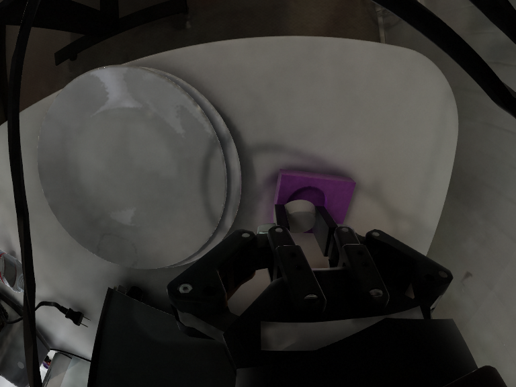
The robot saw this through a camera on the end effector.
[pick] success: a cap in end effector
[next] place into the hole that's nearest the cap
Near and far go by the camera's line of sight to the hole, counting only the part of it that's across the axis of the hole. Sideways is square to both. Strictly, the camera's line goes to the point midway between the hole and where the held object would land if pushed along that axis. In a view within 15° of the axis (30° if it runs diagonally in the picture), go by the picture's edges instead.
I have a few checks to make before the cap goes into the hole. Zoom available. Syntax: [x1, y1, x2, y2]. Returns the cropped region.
[230, 150, 350, 270]
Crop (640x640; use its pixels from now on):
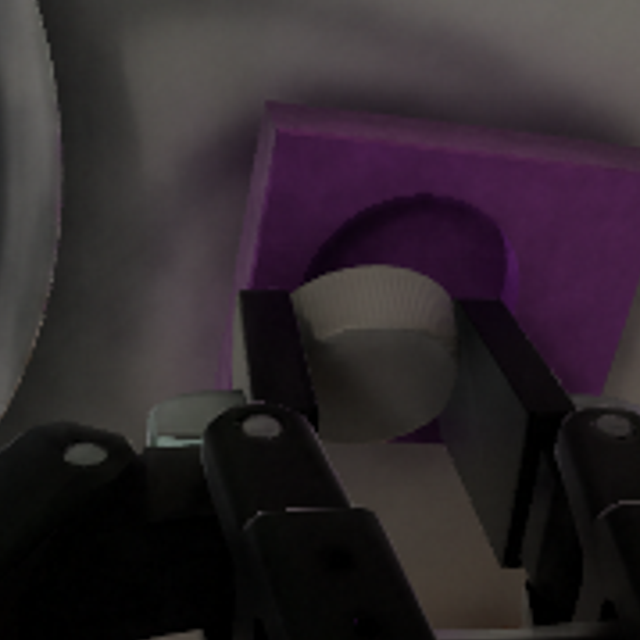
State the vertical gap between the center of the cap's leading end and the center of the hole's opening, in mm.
4.7 mm
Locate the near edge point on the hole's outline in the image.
(369, 207)
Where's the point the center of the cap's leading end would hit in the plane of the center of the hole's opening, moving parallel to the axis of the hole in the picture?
(352, 319)
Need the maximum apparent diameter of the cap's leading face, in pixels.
199 px
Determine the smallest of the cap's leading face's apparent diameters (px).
129 px
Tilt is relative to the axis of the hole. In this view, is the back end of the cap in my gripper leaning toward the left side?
Yes
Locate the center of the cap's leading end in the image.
(358, 335)
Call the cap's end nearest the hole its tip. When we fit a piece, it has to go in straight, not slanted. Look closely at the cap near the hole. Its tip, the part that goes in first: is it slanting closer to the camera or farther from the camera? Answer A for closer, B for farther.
A
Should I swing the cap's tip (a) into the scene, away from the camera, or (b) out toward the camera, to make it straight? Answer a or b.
a
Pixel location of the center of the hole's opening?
(411, 299)
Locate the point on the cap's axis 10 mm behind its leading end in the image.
(370, 388)
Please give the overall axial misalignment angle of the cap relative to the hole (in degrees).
18°
